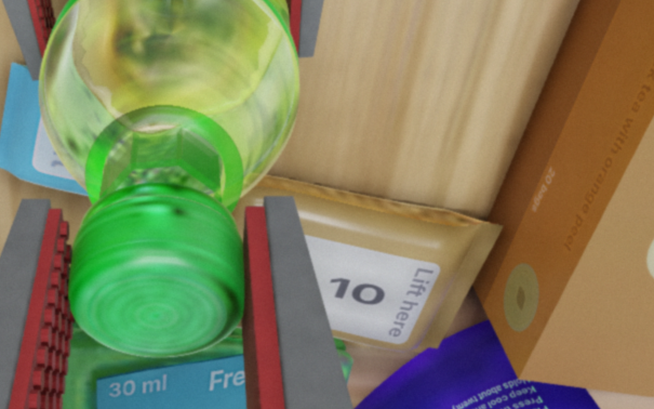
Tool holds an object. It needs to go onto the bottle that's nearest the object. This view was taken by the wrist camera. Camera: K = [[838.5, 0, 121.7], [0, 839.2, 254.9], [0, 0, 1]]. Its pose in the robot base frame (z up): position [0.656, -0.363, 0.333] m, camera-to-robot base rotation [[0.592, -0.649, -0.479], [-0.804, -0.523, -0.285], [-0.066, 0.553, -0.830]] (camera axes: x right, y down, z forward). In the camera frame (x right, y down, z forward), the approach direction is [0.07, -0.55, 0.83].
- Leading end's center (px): [158, 236]
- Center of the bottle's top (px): [161, 214]
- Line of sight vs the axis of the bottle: 31 degrees
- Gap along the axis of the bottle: 11 mm
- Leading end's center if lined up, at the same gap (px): [160, 247]

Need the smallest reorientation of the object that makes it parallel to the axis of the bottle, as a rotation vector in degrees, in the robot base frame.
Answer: [-11, 13, 0]

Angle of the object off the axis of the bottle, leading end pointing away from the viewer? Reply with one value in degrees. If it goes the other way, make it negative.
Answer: -17

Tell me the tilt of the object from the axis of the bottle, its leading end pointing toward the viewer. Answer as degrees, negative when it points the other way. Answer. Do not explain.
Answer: 17

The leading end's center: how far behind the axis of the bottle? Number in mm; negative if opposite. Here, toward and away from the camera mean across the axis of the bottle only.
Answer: -2

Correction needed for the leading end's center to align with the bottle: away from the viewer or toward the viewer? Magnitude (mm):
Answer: 2 mm away

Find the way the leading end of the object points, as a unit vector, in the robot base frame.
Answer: [0.22, 0.18, -0.96]

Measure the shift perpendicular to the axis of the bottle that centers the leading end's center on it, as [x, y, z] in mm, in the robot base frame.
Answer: [-1.6, -1.6, 0.0]

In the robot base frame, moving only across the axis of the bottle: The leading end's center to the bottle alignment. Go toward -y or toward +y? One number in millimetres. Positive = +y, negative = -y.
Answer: -2

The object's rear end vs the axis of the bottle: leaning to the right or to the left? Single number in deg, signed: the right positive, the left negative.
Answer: 1
